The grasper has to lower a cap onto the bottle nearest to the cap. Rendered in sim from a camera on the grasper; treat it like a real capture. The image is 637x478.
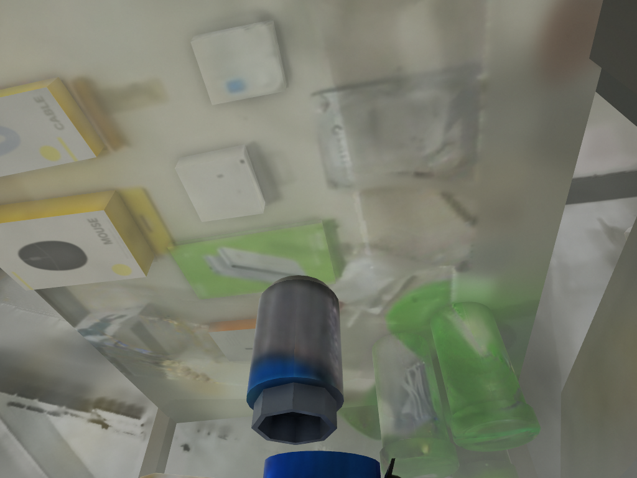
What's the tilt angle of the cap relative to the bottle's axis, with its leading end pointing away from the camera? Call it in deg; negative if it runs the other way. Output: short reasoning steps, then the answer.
If it were straight, the cap would be seen about 72° from end-on
It's seen about 79° from end-on
Its rear end leans 79 - 72 = 7° away from the camera, so its leading end points toward the camera
Answer: -7
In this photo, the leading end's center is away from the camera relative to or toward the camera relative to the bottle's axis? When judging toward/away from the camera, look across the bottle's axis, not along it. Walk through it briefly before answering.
Leading end at (322, 464), bottle at (293, 428)
Gap along the axis ≈ 8.7 mm
Pushed straight on, it lands at (321, 425)
Its miss has a component of 3.6 px toward the camera
Scale that way ≈ 1.72 px/mm
Offset = 3.6 / 1.72 = 2.1 mm
Answer: toward
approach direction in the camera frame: [0.00, -0.68, 0.73]
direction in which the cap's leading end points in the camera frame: [0.02, -0.77, 0.64]
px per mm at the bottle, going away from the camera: 1.7
